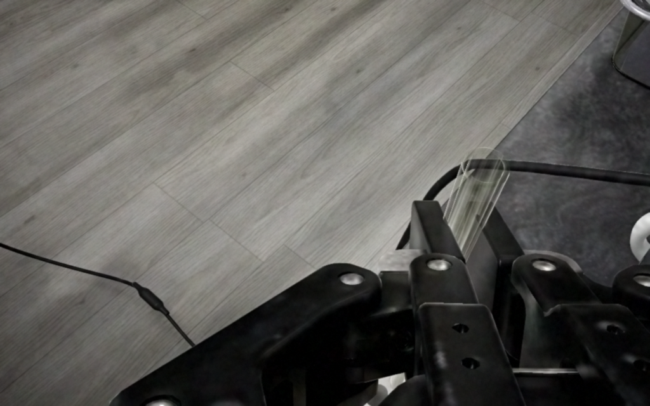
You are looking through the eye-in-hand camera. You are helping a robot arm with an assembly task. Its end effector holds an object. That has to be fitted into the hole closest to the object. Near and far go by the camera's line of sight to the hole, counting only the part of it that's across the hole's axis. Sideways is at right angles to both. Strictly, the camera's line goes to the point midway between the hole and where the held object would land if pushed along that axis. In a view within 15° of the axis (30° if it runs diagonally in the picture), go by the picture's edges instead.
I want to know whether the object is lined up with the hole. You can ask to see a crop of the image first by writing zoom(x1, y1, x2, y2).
zoom(310, 276, 440, 406)
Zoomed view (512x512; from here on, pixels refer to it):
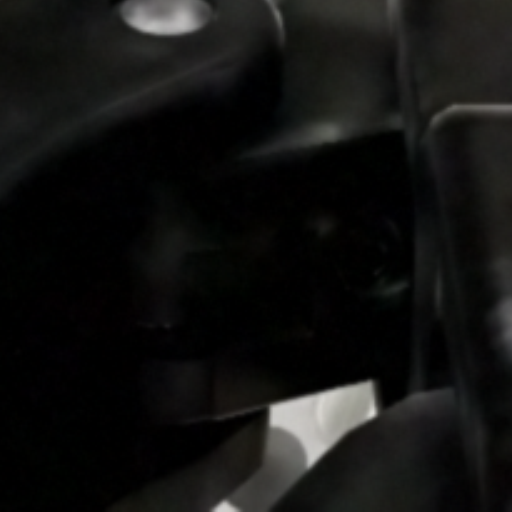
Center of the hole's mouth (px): (261, 469)
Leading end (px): (349, 416)
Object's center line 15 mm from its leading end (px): (360, 390)
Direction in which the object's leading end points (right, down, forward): [0.02, 0.48, 0.88]
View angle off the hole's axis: 33°
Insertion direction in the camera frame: [0.33, 0.69, 0.64]
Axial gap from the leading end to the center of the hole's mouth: 3 mm
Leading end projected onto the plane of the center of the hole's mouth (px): (354, 426)
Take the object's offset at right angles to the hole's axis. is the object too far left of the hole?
no
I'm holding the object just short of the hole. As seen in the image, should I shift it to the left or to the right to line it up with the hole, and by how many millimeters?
To the left, 13 mm
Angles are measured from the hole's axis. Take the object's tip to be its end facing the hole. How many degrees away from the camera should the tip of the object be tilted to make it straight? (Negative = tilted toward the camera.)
-24°
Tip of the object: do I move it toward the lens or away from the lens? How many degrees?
Toward the lens, 24°
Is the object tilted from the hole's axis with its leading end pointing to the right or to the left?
Left
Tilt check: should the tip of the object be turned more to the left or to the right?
right
